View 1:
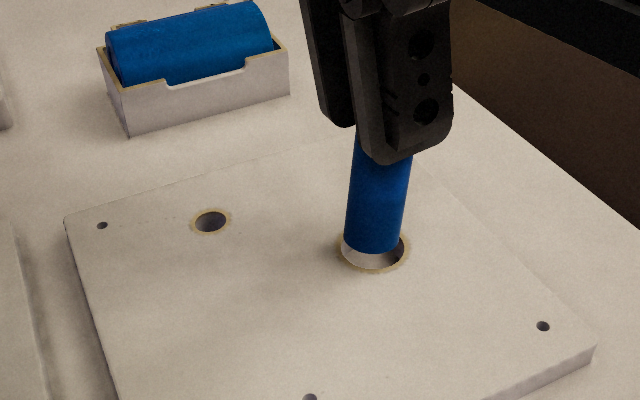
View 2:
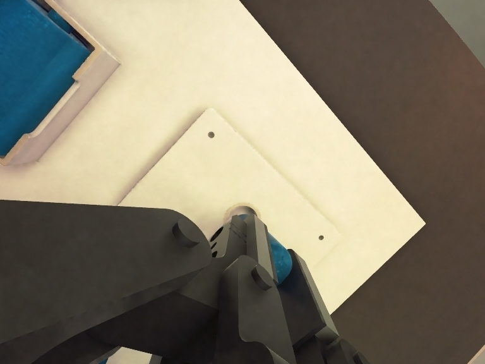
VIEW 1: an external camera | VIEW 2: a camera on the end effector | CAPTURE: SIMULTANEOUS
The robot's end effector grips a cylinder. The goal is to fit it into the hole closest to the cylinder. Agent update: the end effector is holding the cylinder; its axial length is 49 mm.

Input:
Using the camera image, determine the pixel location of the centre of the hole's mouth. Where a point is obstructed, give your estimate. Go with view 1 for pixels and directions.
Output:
[372, 246]
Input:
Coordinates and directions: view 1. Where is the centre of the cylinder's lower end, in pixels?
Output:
[370, 239]
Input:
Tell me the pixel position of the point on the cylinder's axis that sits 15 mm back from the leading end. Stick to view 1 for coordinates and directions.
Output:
[377, 193]
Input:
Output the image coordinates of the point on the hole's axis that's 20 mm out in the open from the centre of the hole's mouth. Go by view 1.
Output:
[374, 191]
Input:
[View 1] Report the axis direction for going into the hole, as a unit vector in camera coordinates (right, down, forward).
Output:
[0.02, 0.77, 0.64]
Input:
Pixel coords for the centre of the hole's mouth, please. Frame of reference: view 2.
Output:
[242, 220]
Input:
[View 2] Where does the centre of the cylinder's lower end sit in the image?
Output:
[243, 228]
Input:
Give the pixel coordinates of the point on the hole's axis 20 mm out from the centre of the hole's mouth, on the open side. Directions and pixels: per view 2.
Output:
[248, 236]
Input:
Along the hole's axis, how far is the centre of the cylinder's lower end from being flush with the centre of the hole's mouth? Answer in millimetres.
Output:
5 mm
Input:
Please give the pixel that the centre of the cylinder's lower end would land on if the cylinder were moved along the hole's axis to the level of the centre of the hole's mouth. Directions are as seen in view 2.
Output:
[242, 224]
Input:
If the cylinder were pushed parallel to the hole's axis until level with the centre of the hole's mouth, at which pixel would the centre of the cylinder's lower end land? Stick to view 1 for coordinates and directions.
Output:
[370, 251]
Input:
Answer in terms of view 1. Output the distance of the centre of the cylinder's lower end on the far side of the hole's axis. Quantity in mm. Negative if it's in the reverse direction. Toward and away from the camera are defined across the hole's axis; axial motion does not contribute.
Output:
-2
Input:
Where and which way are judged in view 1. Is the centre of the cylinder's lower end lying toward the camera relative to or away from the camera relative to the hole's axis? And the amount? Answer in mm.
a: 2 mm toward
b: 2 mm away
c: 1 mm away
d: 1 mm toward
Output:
a
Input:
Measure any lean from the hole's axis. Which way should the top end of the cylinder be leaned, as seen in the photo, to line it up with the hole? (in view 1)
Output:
Left
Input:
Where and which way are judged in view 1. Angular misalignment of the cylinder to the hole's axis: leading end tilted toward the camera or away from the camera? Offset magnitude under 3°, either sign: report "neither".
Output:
Toward
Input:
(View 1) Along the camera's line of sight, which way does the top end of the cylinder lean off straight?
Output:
Away from the camera
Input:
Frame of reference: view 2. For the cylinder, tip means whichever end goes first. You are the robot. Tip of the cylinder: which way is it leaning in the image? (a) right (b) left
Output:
b
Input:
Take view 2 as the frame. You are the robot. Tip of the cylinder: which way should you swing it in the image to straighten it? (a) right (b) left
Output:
a
